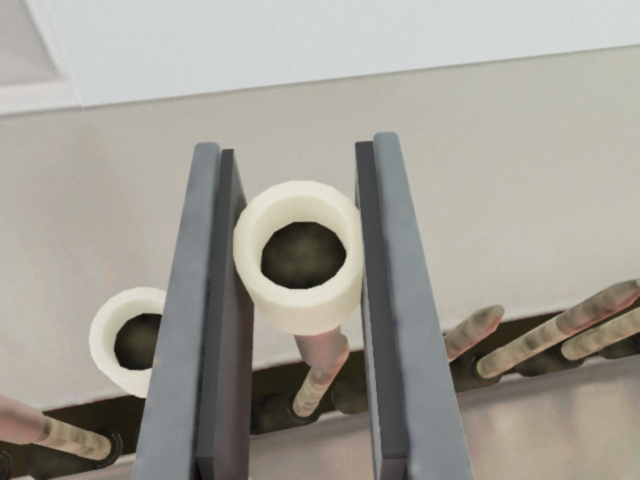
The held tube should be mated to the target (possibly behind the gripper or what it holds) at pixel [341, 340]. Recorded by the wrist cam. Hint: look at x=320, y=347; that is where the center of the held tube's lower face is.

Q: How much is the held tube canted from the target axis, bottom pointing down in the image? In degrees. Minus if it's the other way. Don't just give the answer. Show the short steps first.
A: Bottom at x=320, y=347
50 mm back along its center line: x=311, y=301
If it were straight, that would be at x=343, y=295
The difference has a component of 7.0 px down in the image
At about 4.51 px/mm, that's 7.0 / 4.51 = 1.6 mm
Its rear end leans asin(1.6 / 50) = 2° that way, so its bottom points up in the image
Answer: -2

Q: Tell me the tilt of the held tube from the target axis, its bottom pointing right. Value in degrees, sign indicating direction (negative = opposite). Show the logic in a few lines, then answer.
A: Bottom at x=320, y=347
50 mm back along its center line: x=311, y=301
If it were straight, that would be at x=343, y=295
The difference has a component of 32.3 px left
At about 4.68 px/mm, that's 32.3 / 4.68 = 6.9 mm
Its rear end leans asin(6.9 / 50) = 8° that way, so its bottom points right
Answer: 8

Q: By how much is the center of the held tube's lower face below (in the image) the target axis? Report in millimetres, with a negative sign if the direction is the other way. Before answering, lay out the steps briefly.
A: Bottom at x=320, y=347, target at x=341, y=340
Gap along the axis ≈ 4.9 mm
Pushed straight on, it lands at x=318, y=351
Its miss has a component of 11.3 px down in the image
Scale that way ≈ 3.33 px/mm
Offset = 11.3 / 3.33 = 3.4 mm
Answer: 3.4

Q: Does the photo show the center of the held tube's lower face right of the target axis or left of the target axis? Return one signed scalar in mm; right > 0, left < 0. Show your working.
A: Bottom at x=320, y=347, target at x=341, y=340
Gap along the axis ≈ 4.9 mm
Pushed straight on, it lands at x=318, y=351
Its miss has a component of 22.8 px left
Scale that way ≈ 3.34 px/mm
Offset = 22.8 / 3.34 = 6.8 mm
Answer: -6.8
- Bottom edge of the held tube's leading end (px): x=320, y=368
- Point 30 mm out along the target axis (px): x=356, y=312
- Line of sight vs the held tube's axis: 11 deg
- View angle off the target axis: 15 deg
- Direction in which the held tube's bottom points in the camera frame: [0.04, 0.36, 0.93]
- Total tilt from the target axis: 8 deg
